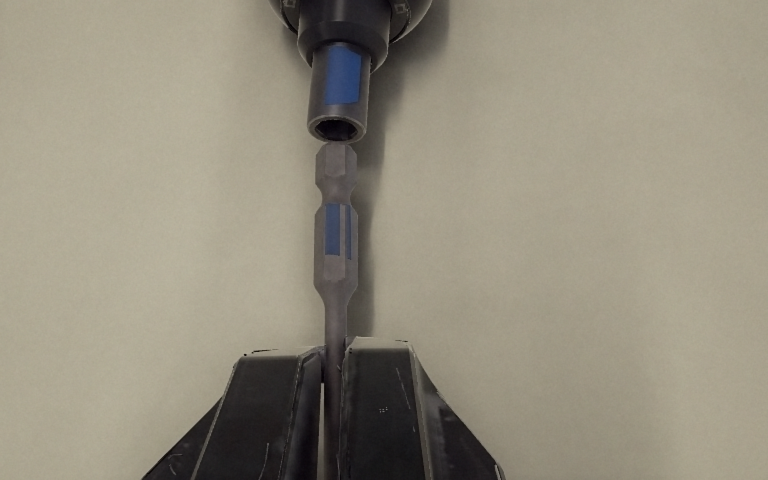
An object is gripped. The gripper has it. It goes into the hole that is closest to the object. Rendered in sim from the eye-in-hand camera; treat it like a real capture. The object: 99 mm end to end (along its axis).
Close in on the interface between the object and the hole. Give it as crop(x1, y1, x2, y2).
crop(190, 80, 450, 340)
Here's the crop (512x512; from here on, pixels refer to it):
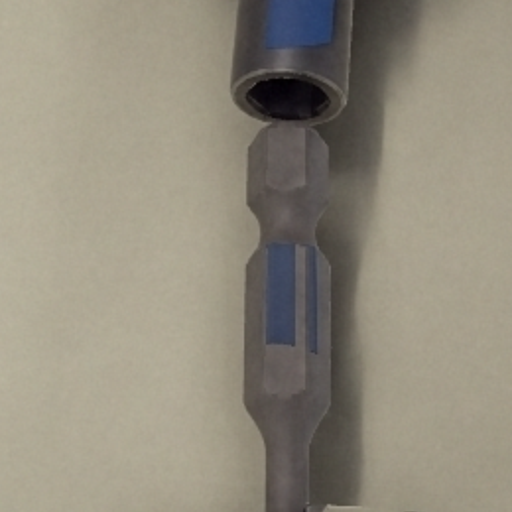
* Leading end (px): (287, 137)
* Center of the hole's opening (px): (288, 99)
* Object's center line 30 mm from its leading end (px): (287, 459)
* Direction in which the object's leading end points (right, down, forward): [-0.03, -0.91, 0.42]
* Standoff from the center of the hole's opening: 2.7 mm
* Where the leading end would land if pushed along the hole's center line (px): (290, 109)
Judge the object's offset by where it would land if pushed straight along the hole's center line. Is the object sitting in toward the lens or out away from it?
out
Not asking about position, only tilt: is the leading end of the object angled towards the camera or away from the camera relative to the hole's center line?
Away
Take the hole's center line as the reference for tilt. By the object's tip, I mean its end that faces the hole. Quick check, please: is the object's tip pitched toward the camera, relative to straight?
No
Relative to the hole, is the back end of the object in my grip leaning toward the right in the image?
Yes
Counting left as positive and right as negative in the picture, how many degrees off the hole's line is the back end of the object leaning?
-3.7°
